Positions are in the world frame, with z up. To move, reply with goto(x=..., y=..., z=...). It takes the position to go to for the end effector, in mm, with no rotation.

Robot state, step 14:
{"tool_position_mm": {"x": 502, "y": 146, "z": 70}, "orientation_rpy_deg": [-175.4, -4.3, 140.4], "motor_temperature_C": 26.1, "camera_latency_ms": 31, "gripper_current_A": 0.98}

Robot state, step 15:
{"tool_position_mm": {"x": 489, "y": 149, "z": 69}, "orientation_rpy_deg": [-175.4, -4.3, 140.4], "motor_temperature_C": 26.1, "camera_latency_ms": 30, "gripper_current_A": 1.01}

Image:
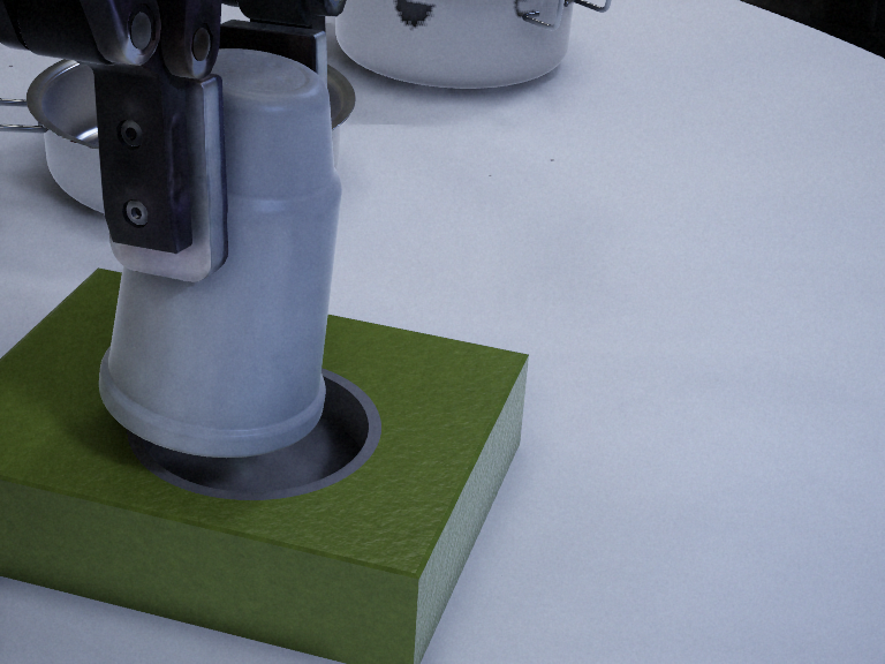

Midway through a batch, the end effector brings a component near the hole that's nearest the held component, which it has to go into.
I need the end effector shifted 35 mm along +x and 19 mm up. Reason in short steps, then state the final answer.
Now at {"x": 489, "y": 149, "z": 69}
Move by {"x": 35, "y": 0, "z": 19}
x: 489 + 35 = 524
y: 149 + 0 = 149
z: 69 + 19 = 88
Answer: goto(x=524, y=149, z=88)
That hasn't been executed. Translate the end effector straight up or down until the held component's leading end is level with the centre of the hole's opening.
goto(x=489, y=149, z=62)
